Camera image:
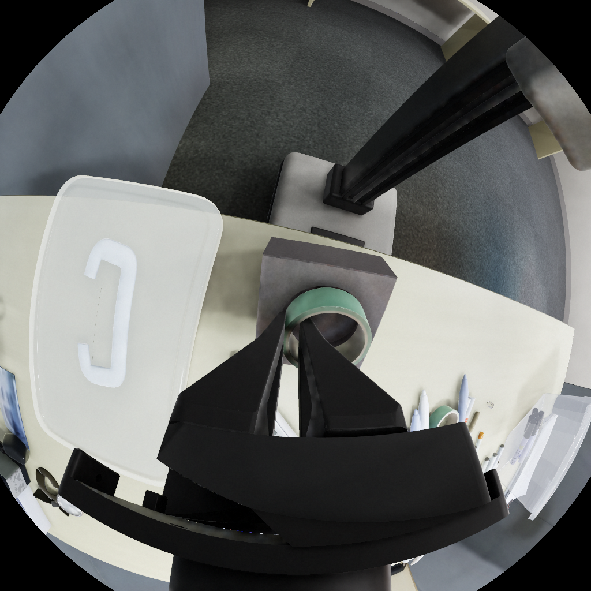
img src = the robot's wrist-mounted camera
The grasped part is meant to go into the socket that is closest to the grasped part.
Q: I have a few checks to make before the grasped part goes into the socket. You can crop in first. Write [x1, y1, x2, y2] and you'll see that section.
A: [260, 230, 420, 390]
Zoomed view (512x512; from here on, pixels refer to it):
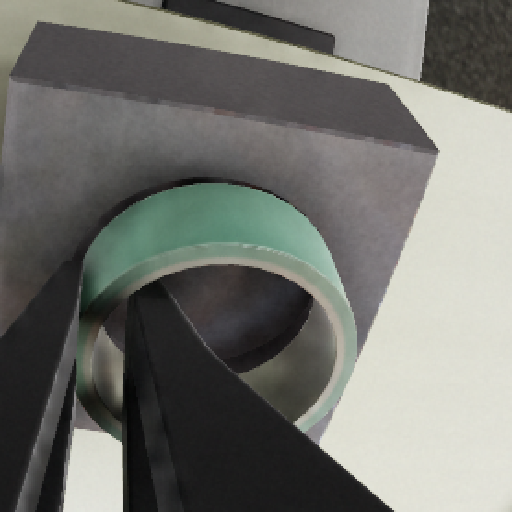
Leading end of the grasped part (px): [206, 298]
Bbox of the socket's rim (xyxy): [65, 177, 334, 397]
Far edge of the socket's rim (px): [209, 397]
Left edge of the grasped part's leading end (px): [77, 311]
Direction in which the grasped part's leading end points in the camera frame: [0.02, -0.50, 0.87]
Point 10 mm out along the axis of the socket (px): [204, 336]
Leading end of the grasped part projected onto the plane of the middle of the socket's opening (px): [205, 287]
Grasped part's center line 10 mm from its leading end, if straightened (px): [210, 336]

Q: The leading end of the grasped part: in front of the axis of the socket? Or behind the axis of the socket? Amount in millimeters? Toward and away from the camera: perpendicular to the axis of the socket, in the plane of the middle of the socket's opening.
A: In front, 2 mm

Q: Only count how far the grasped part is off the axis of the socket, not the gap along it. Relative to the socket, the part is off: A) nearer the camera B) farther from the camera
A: A

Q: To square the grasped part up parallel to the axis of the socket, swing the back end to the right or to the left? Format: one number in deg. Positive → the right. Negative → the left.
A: -1

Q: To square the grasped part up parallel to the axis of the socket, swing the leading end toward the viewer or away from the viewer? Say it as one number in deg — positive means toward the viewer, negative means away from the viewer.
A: -1
